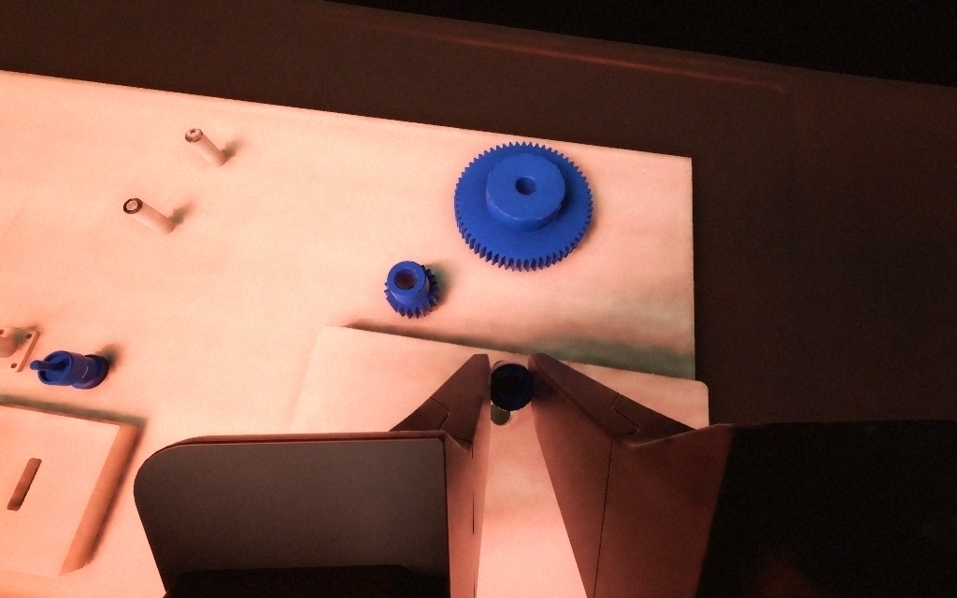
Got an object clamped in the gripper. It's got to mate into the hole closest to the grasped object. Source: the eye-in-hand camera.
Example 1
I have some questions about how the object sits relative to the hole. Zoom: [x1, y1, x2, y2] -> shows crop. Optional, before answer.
[450, 310, 590, 450]
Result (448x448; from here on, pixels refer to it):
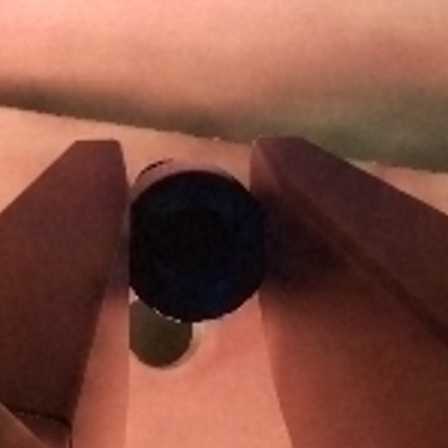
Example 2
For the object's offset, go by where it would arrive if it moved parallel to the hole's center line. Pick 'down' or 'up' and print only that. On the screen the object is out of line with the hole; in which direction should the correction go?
down
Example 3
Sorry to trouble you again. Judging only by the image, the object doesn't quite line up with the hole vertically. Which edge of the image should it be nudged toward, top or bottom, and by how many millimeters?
Bottom, 13 mm
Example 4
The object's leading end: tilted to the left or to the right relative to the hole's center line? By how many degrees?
Left, 1°
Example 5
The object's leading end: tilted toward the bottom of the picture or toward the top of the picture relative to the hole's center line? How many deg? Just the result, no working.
Up, 15°
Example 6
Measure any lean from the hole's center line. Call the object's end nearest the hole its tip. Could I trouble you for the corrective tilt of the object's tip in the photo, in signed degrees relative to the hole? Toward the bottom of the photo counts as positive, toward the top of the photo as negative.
+15°
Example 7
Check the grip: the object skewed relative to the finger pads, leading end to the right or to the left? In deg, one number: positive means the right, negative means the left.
0
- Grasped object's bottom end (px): (168, 197)
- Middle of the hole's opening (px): (163, 326)
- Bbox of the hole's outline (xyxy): [124, 287, 202, 367]
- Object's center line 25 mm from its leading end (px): (192, 240)
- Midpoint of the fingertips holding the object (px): (172, 196)
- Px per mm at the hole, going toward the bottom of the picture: 9.1
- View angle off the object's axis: 9°
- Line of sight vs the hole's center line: 4°
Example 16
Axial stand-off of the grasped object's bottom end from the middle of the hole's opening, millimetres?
Hard to tell when looking along the axis: probably 5 to 20 mm. A look from the side would help.
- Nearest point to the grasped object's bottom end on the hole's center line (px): (172, 323)
